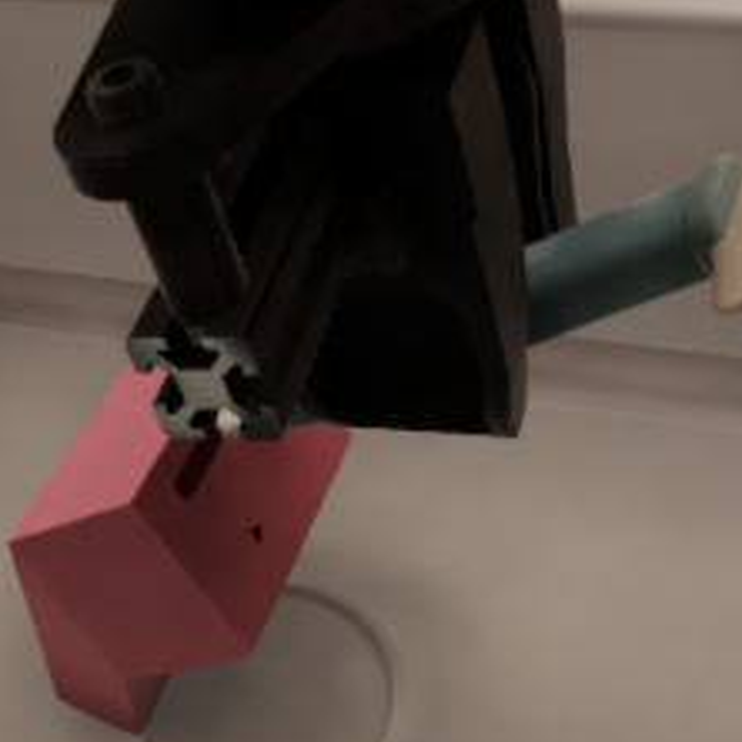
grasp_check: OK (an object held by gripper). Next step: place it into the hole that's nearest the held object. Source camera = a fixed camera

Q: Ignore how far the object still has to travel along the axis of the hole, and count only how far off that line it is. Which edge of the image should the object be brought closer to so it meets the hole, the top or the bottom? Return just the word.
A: bottom
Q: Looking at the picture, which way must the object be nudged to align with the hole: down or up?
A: Down
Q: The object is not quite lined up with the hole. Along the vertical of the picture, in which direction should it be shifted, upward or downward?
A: Downward
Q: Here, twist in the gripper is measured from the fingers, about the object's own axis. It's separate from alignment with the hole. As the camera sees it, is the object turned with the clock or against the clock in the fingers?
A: with
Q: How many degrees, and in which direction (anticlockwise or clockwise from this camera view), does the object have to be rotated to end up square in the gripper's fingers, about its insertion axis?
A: 11.2°, anticlockwise
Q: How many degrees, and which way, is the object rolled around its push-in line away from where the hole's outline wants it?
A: 5.5° clockwise.
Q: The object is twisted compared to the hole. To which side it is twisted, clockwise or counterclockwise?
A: Clockwise
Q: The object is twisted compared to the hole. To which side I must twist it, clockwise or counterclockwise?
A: Counterclockwise
